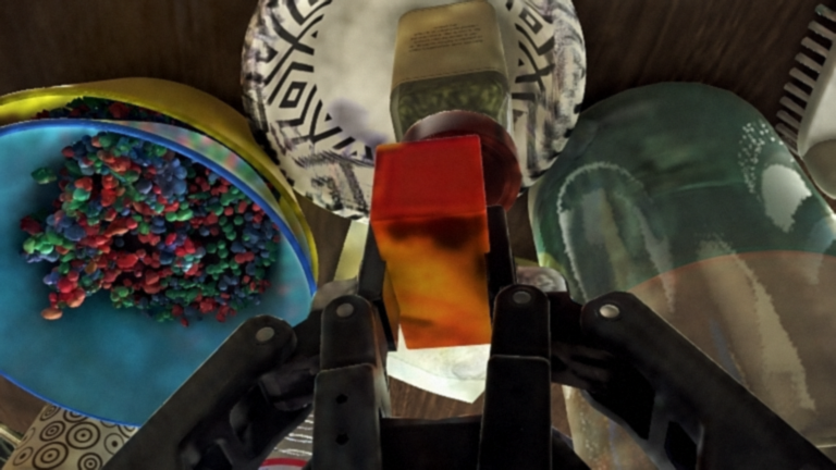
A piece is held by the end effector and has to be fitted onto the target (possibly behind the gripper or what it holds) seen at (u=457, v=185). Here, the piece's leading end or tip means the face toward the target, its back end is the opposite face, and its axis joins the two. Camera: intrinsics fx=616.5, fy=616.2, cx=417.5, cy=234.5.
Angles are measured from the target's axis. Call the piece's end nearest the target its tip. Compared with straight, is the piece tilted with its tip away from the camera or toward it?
It's tilted with its tip toward the camera.
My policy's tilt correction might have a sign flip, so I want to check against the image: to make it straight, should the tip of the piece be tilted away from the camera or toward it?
The tip should be tilted away from the camera.
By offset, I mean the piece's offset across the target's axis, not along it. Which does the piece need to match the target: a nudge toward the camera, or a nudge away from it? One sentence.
It needs a nudge away from the camera.
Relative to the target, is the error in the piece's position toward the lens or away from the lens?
Toward the lens
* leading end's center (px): (439, 214)
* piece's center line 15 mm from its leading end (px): (440, 250)
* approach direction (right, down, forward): [0.02, -0.67, 0.74]
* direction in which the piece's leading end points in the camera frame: [0.01, -0.73, 0.68]
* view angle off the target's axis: 37°
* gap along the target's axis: 23.4 mm
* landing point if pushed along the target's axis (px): (439, 169)
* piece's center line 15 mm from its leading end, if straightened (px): (439, 247)
